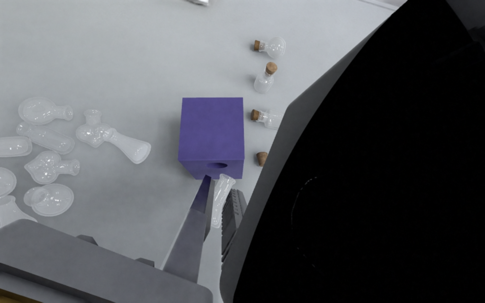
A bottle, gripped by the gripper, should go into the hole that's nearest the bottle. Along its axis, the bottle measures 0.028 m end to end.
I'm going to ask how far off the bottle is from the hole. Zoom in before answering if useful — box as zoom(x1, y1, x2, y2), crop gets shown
zoom(190, 120, 290, 220)
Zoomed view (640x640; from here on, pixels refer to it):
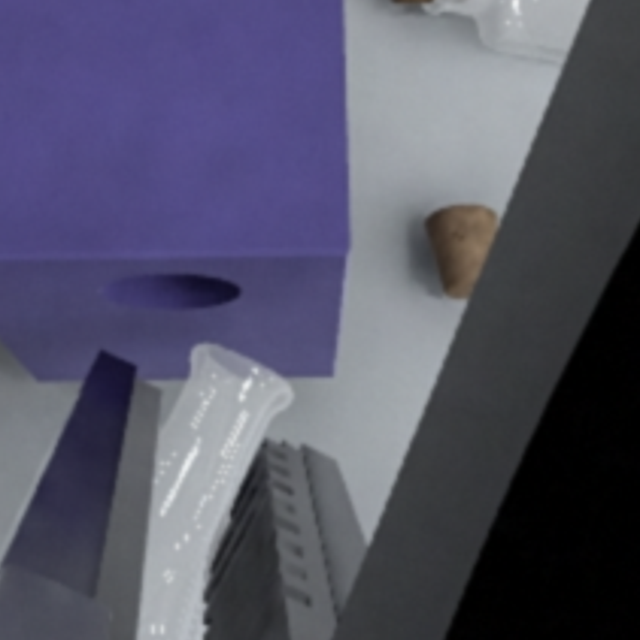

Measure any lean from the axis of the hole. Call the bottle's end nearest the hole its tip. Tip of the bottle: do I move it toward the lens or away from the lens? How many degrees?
Toward the lens, 2.8°

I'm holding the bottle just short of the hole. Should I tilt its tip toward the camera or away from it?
Toward the camera.

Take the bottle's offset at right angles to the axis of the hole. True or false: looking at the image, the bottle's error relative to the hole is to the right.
True

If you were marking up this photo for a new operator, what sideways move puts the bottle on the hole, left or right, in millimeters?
Left, 6.7 mm

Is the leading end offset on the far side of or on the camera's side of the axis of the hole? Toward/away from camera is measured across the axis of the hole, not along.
Far side

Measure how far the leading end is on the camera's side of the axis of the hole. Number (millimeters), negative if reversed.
-9.9

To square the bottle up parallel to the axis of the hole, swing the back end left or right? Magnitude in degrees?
26.4° right
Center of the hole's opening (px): (170, 292)
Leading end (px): (245, 368)
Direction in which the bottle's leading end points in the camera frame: [0.42, -0.83, 0.37]
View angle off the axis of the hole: 75.0°
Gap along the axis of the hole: 4.6 mm
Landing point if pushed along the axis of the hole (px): (245, 319)
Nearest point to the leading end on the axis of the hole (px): (170, 344)
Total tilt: 26.5°
